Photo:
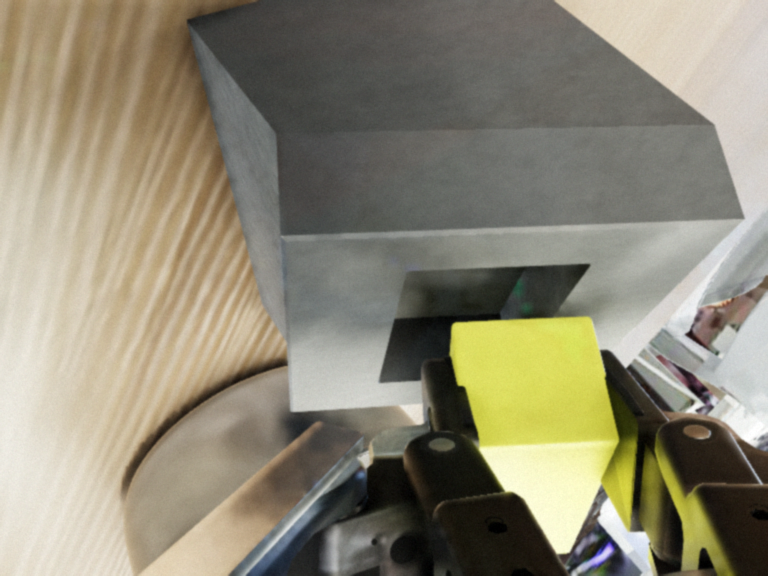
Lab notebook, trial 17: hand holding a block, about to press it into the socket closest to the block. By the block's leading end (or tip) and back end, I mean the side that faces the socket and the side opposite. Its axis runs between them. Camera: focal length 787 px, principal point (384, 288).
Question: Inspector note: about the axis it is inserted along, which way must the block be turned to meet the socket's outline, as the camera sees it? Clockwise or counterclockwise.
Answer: clockwise
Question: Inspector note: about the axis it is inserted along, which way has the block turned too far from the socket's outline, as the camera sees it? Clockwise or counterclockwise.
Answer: counterclockwise
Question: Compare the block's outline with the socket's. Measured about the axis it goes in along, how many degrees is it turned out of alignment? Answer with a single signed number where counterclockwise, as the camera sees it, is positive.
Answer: +6 degrees
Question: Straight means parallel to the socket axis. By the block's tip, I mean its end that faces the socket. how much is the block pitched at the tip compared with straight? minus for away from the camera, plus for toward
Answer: -14°
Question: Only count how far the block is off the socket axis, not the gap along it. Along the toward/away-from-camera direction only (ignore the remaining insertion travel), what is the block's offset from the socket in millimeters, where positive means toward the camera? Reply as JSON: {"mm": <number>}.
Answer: {"mm": -20}
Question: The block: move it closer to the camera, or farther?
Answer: Closer
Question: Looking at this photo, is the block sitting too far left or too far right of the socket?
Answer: It's sitting too far right.
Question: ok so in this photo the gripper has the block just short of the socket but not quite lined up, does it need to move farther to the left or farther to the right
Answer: farther to the left
